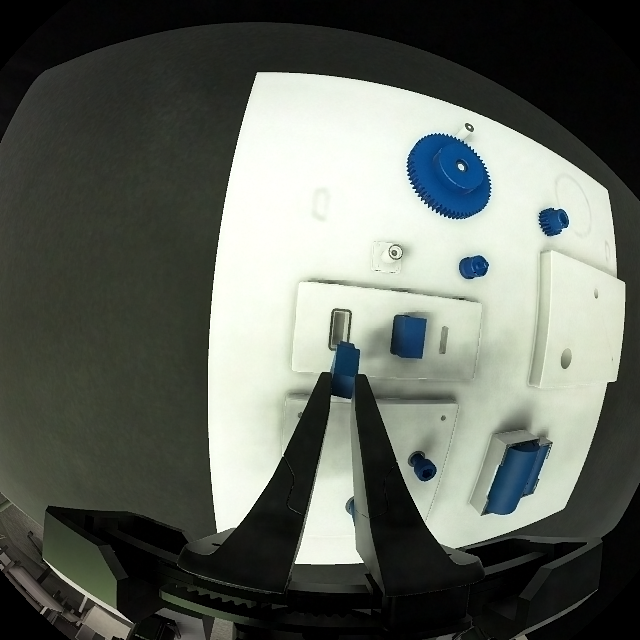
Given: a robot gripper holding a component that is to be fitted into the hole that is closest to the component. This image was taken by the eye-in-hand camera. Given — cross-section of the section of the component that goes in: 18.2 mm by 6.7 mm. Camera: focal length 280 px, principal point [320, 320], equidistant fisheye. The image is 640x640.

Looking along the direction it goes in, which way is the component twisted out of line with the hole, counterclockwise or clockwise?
It's twisted 8° clockwise out of line.

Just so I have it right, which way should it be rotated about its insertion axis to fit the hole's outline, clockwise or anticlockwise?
Anticlockwise

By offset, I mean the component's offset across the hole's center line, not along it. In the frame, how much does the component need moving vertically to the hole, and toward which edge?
11.8 mm, toward the top edge

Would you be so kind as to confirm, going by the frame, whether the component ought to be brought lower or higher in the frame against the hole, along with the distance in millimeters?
Higher, 11.8 mm

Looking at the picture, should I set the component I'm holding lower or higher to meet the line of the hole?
higher

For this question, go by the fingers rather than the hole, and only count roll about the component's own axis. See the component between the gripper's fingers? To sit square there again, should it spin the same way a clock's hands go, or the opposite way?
It should spin the opposite way to a clock's hands, by 10°.

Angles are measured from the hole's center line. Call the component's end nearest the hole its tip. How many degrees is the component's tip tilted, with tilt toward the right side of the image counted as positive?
7°

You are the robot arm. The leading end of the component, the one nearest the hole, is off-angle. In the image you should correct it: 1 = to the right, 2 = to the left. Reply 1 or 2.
2

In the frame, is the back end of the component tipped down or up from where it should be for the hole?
down

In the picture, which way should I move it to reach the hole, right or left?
right

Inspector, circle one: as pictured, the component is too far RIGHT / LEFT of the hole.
Left

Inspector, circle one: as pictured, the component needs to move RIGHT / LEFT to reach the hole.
Right
